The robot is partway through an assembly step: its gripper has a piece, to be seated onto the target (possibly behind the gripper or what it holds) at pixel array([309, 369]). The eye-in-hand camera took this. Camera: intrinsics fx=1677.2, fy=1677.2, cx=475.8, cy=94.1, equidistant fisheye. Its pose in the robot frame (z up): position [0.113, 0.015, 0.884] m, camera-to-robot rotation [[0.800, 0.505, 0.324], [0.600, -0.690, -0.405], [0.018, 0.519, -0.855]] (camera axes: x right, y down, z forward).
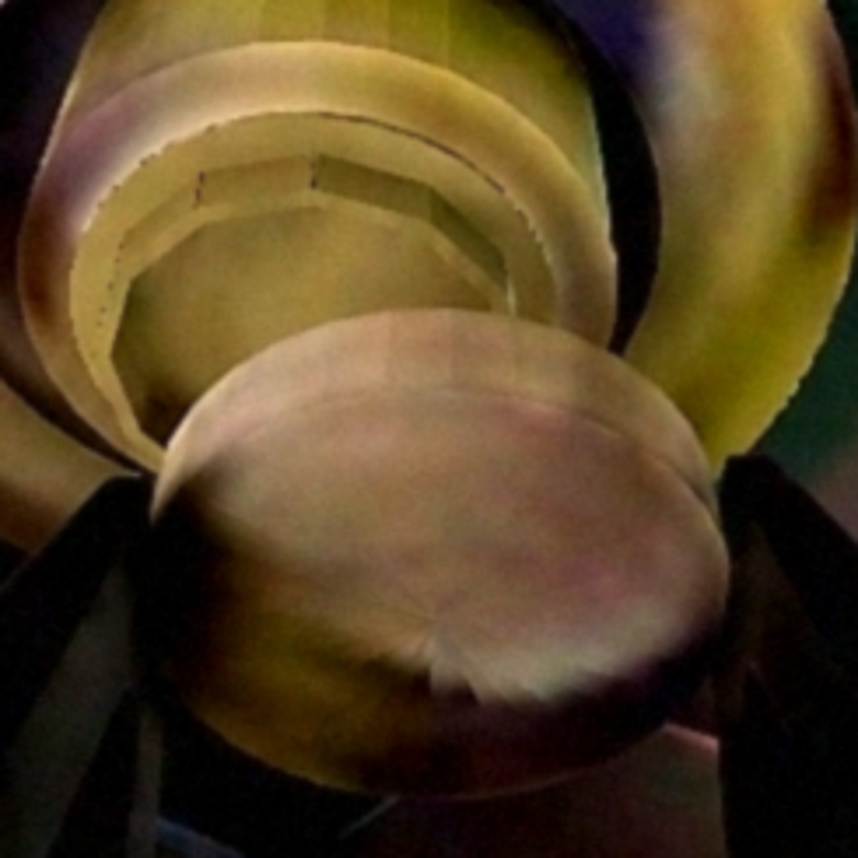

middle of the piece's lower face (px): (435, 536)
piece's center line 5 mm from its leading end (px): (435, 585)
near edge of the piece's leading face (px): (453, 308)
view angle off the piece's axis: 43°
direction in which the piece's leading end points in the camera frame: [-0.02, -0.47, 0.88]
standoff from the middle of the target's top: 18 mm
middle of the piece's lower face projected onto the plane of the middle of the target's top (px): (435, 375)
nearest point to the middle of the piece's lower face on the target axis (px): (294, 529)
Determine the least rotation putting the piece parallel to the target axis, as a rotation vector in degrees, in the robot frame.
[2, 2, 0]
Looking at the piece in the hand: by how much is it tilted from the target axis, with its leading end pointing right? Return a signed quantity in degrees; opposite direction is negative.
0
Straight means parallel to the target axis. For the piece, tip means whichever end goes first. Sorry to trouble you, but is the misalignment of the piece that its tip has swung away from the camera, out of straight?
Yes
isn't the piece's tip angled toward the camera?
no
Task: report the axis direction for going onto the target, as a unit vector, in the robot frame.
[0.00, 0.00, -1.00]
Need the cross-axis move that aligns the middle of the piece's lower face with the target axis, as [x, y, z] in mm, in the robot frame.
[-8.4, -5.4, 0.0]
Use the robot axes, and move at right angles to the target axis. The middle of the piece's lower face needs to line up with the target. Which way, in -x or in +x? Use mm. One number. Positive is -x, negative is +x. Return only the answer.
8
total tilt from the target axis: 3°
